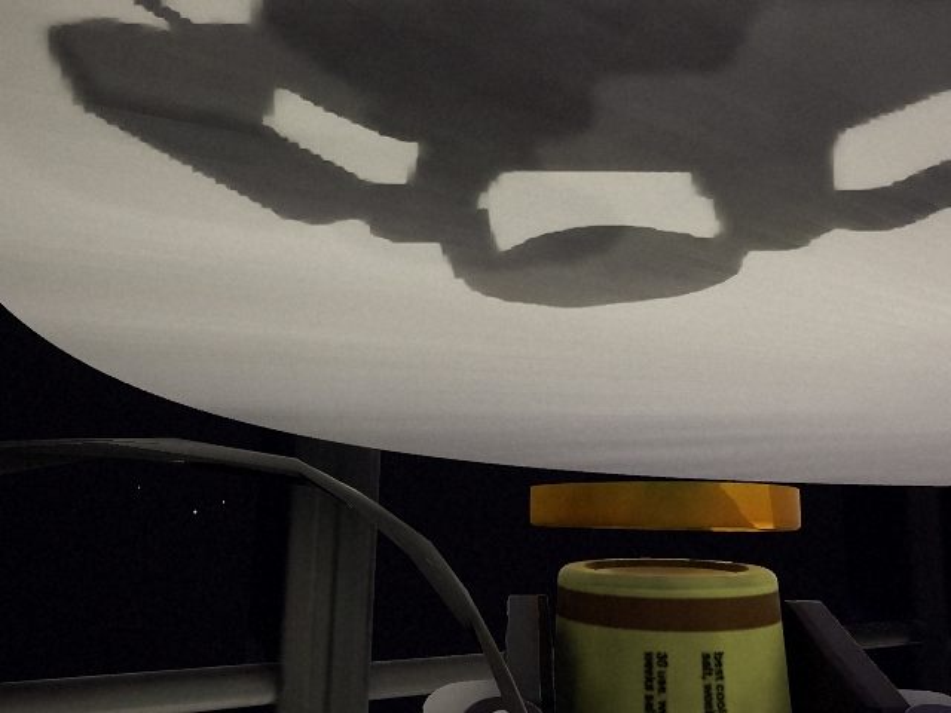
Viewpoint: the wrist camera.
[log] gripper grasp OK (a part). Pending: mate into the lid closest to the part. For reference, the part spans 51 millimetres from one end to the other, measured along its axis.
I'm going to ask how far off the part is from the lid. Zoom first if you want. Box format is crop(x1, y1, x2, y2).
crop(391, 153, 951, 713)
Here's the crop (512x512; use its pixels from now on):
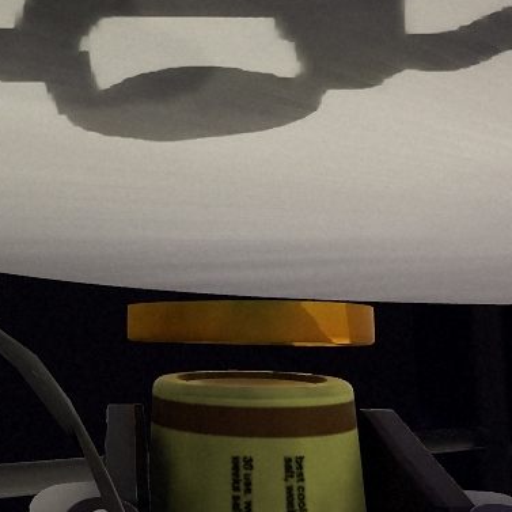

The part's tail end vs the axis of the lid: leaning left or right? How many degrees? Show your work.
Leading end at (250,377)
20 mm back along its center line: (253,485)
If it were straight, that would be at (251,486)
The difference has a component of 1.8 px right
At about 5.42 px/mm, that's 1.8 / 5.42 = 0.3 mm
Its tail end leans asin(0.3 / 20) = 1° that way, so its leading end points left
=> 1° right

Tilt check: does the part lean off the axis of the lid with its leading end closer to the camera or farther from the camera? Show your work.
Leading end at (250,377)
20 mm back along its center line: (253,485)
If it were straight, that would be at (251,486)
The difference has a component of 1.1 px farther from the camera
At about 0.82 px/mm, that's 1.1 / 0.82 = 1.3 mm
Its tail end leans asin(1.3 / 20) = 4° that way, so its leading end points closer to the camera
=> Closer
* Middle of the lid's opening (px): (247,342)
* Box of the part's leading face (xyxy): [153, 369, 351, 388]
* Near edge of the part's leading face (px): (250,388)

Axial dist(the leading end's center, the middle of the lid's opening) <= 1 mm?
No
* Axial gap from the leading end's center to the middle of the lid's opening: 6.9 mm
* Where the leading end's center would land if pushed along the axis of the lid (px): (249,341)
